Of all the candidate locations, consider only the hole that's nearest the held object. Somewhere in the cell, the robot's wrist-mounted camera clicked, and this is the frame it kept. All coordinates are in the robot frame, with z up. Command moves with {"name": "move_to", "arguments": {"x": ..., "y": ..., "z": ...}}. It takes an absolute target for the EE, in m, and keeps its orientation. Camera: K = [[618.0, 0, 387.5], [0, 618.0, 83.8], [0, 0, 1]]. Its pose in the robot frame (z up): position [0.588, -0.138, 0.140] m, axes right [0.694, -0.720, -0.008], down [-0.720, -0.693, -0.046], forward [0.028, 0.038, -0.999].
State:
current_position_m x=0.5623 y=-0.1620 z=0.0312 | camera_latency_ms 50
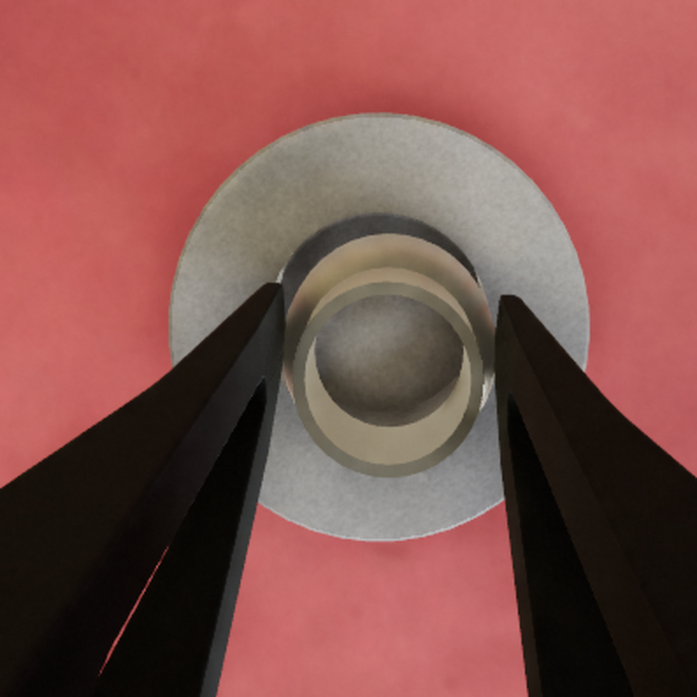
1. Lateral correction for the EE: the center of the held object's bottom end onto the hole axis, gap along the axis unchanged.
{"name": "move_to", "arguments": {"x": 0.5613, "y": -0.1599, "z": 0.0312}}
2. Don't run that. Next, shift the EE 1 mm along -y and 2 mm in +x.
{"name": "move_to", "arguments": {"x": 0.5643, "y": -0.1630, "z": 0.0312}}
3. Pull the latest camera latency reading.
50 ms
